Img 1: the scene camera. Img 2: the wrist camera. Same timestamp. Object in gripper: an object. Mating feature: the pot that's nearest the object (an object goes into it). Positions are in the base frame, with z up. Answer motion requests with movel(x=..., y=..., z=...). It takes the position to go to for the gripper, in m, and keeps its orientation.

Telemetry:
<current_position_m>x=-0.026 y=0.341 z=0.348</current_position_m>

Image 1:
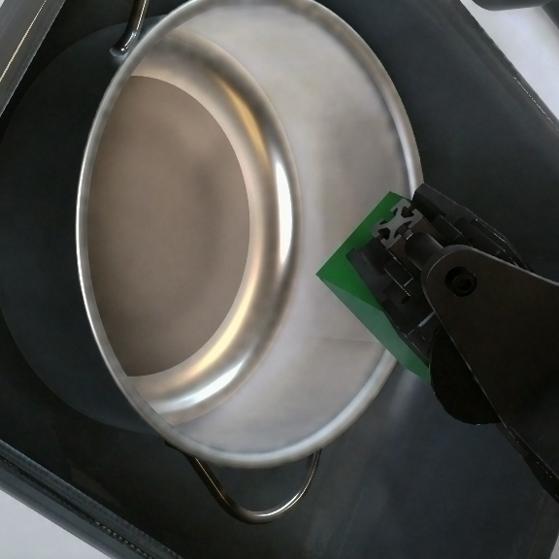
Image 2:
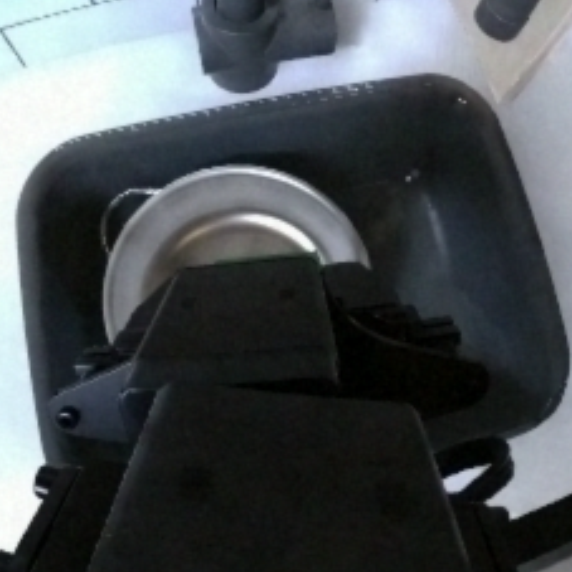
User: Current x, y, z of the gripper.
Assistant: x=-0.026 y=0.341 z=0.348
